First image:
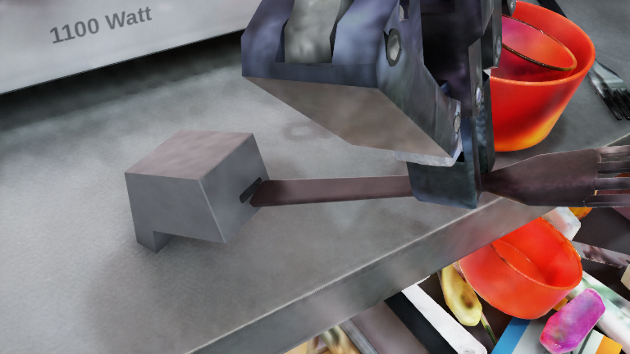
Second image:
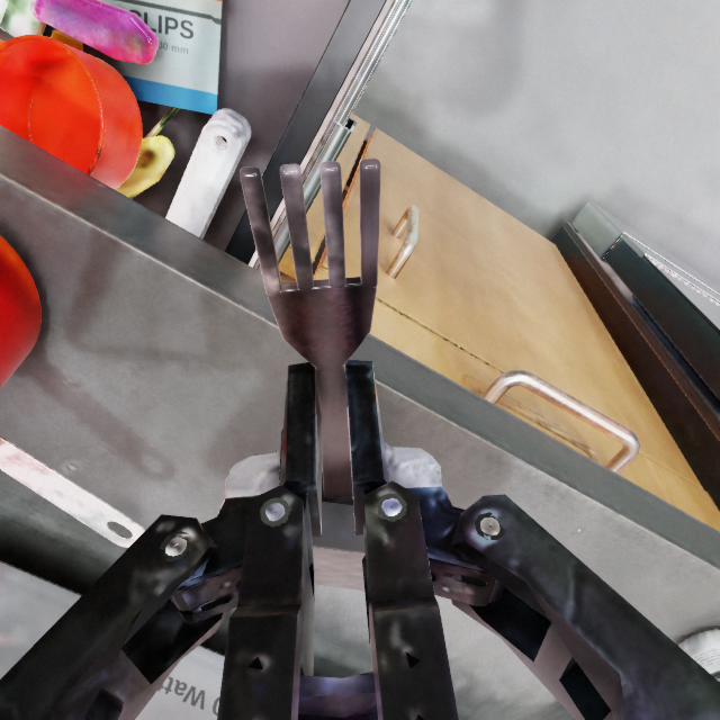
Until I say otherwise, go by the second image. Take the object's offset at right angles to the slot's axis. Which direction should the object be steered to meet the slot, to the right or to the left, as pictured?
It should be steered to the left.

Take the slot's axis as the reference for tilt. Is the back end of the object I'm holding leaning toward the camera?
Yes.

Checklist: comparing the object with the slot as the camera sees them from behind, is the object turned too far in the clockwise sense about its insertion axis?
No

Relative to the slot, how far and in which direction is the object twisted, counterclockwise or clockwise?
It's twisted 12° counterclockwise.

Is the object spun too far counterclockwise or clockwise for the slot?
Counterclockwise

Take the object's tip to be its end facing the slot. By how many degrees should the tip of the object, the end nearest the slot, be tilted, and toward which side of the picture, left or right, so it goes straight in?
3° to the left

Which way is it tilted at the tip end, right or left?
right

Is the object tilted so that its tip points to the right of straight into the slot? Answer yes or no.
yes
